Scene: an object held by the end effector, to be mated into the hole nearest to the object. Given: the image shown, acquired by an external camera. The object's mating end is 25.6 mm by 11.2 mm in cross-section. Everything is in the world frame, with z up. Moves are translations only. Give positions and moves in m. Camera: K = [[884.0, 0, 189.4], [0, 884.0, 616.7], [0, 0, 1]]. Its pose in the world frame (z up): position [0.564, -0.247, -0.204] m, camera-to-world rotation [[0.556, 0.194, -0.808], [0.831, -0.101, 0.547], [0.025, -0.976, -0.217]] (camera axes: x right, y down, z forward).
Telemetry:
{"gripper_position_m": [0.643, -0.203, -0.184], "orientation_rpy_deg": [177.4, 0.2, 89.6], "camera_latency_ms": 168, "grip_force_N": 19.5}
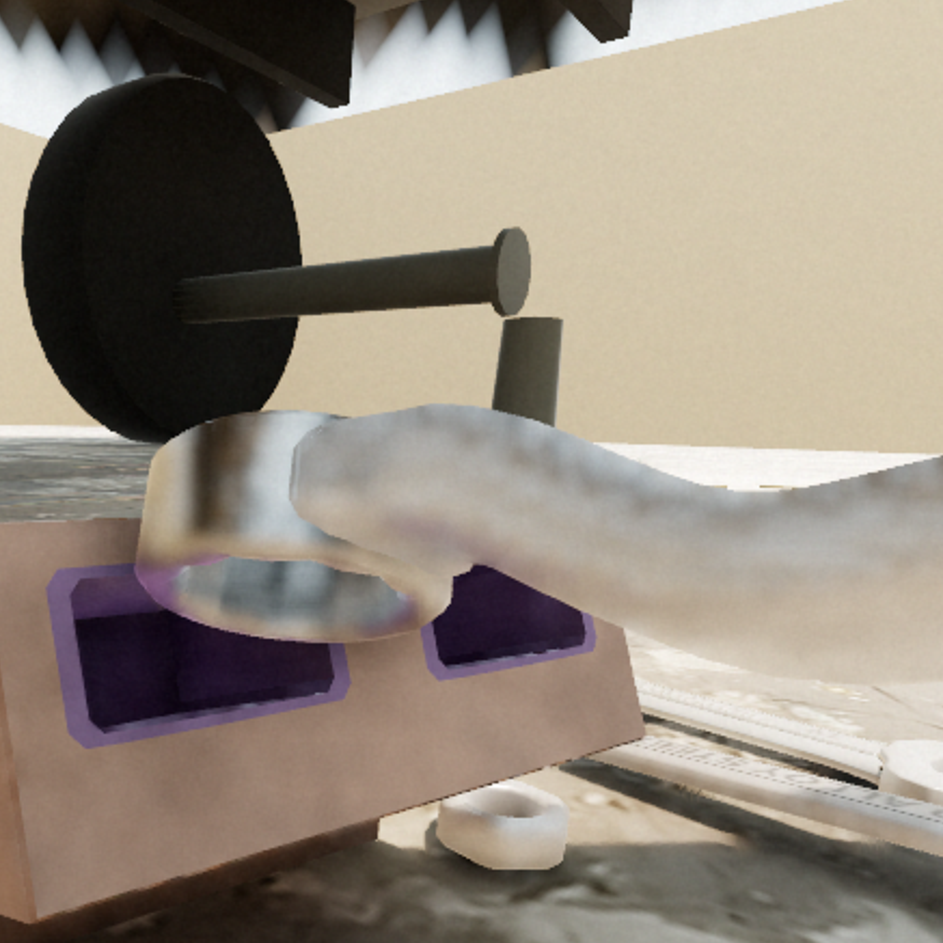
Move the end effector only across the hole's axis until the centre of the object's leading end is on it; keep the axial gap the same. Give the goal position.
[0.645, -0.204, -0.190]
